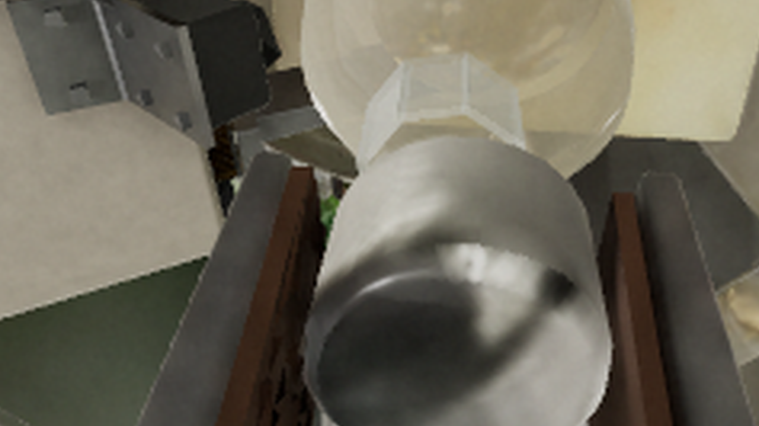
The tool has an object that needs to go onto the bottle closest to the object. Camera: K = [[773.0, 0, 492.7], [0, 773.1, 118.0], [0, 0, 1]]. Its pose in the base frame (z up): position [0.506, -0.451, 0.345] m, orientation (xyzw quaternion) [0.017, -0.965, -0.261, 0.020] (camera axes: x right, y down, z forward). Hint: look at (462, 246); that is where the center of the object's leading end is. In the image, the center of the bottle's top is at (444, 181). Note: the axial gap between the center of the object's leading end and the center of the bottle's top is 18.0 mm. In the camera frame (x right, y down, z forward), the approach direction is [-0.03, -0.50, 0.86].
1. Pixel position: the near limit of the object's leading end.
(465, 136)
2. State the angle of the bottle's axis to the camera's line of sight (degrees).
35
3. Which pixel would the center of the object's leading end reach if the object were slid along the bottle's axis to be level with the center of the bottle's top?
(462, 161)
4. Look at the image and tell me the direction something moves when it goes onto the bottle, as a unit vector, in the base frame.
[0.00, 0.00, -1.00]
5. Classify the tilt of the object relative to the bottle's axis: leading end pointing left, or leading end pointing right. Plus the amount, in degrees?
1 degree right
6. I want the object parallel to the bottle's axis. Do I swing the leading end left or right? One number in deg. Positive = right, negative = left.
-1
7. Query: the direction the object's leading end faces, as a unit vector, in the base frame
[-0.02, 0.01, -1.00]
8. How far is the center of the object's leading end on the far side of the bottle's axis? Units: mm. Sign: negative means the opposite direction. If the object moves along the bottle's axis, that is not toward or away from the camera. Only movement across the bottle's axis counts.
-3.4
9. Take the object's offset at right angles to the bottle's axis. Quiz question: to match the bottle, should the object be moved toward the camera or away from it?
Away from it
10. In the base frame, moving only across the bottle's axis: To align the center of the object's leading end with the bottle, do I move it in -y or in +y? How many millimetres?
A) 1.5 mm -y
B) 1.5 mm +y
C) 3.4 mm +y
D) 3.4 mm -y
C
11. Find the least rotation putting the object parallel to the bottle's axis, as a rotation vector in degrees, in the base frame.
[-1, -1, 0]
